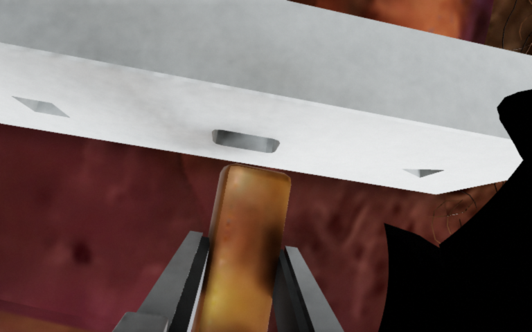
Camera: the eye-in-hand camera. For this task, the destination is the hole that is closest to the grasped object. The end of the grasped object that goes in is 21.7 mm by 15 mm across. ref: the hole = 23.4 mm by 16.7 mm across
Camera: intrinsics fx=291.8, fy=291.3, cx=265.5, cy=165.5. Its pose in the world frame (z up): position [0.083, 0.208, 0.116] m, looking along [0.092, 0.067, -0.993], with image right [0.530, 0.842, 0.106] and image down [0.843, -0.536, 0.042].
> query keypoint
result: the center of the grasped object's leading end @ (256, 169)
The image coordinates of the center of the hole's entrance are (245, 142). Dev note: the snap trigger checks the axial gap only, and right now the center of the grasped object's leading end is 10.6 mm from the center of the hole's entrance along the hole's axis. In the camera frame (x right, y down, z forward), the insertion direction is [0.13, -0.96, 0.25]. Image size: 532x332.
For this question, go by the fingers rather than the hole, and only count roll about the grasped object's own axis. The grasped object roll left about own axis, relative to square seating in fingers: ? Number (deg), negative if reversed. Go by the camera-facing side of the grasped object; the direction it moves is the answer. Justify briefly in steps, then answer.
Across its leading end, its midline runs from (226, 162) to (285, 174)
Square in the fingers, that would run from (225, 163) to (287, 174)
So it's rolled about 10° right
Answer: -10

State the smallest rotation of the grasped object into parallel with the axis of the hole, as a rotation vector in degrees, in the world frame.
[-5, -6, 1]

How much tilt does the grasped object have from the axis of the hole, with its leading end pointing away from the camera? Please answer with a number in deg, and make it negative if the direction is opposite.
-8

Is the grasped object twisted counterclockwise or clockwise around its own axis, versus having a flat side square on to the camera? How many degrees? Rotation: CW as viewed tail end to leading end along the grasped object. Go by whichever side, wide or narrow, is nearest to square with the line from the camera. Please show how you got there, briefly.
Across its leading end, its midline runs from (226, 162) to (285, 174)
Square to the camera, that would run from (225, 163) to (287, 174)
So it's rolled about 15° clockwise
Answer: 15 degrees clockwise

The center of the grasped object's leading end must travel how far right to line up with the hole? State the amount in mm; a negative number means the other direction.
-5.2

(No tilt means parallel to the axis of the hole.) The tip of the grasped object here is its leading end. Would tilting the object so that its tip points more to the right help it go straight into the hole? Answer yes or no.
no

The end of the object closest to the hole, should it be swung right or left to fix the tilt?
It should be swung left.

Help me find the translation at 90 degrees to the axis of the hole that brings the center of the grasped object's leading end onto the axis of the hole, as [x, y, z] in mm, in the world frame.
[-1.9, -4.8, -6.2]

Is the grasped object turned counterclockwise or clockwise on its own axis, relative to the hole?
Clockwise

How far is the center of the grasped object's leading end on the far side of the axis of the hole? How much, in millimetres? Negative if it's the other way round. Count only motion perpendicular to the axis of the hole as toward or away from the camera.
-6.2
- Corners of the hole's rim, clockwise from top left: (211, 127), (282, 140), (273, 154), (213, 143)
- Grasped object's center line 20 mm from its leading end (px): (246, 230)
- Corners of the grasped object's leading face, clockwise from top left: (222, 164), (230, 161), (293, 174), (278, 175)
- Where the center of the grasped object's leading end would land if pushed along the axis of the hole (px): (261, 138)
